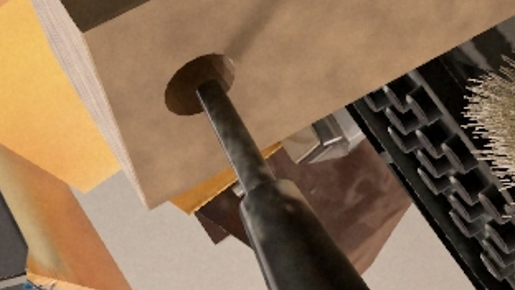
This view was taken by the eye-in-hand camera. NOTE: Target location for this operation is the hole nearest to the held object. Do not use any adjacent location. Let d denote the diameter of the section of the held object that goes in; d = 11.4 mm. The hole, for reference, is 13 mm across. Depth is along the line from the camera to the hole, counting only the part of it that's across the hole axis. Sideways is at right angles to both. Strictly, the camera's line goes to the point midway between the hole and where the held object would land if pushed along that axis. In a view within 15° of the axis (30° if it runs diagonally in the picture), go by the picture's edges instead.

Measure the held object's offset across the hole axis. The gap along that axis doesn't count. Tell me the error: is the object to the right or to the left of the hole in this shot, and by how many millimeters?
To the right, 0.7 millimeters
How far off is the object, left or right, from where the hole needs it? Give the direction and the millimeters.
0.7 mm right
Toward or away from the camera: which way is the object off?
Away from the camera
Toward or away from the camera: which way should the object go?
Toward the camera
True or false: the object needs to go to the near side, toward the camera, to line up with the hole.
True
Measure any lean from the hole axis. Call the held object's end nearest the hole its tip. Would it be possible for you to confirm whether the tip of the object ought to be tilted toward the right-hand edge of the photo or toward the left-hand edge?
It ought to be tilted toward the left-hand edge.
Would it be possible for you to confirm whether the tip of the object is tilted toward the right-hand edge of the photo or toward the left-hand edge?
It is tilted toward the right-hand edge.
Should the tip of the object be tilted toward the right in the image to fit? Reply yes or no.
no
